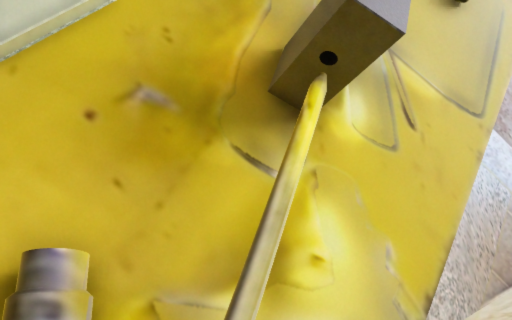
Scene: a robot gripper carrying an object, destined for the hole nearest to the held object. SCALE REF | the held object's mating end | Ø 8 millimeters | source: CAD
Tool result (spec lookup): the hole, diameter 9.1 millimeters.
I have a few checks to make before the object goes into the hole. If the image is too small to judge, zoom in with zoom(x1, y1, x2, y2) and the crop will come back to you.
zoom(250, 30, 360, 140)
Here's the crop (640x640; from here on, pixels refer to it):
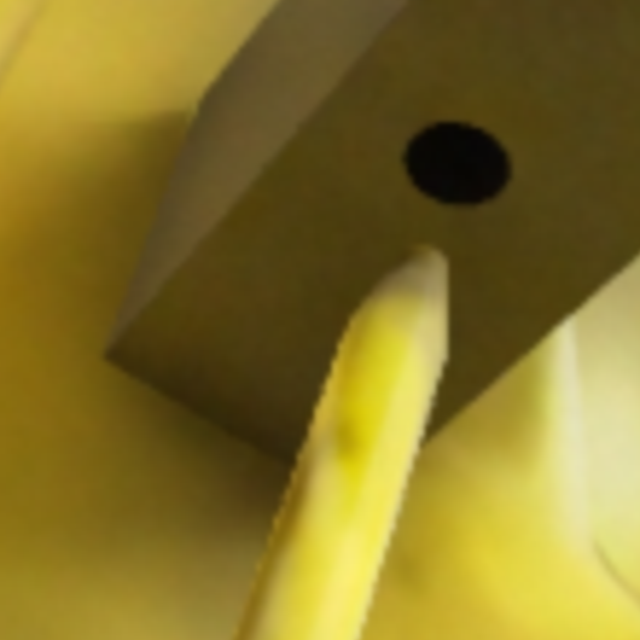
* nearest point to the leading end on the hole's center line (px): [425, 271]
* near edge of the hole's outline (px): [469, 123]

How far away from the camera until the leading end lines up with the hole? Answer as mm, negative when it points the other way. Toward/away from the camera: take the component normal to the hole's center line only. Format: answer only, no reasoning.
1
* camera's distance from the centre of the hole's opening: 21.0 cm
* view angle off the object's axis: 34 degrees

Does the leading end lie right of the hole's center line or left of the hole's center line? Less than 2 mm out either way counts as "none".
none
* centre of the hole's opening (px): [457, 164]

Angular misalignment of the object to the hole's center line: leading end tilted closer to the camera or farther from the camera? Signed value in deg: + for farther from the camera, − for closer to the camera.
10
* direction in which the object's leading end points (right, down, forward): [0.30, -0.69, 0.66]
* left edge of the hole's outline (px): [404, 151]
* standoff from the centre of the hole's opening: 13 mm
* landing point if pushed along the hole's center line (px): [453, 158]
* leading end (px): [422, 265]
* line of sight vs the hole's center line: 42 degrees
